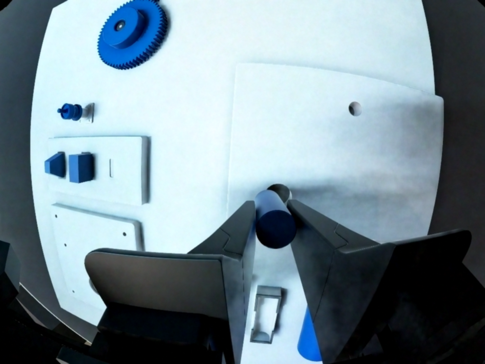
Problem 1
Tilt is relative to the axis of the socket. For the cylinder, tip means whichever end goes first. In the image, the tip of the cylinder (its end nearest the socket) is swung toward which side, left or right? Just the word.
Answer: left
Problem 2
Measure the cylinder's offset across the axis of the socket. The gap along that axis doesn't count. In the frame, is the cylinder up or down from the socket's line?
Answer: It's down from the line in the frame.
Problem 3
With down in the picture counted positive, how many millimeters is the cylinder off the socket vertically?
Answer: 2 mm
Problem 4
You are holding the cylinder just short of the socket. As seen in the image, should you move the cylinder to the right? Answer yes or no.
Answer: Yes
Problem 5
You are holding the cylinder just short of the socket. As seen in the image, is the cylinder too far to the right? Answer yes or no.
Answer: No
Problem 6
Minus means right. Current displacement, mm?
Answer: 6 mm
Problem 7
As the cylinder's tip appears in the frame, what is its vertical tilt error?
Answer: Tip tilted down
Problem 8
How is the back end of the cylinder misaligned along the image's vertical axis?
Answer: Tilted up
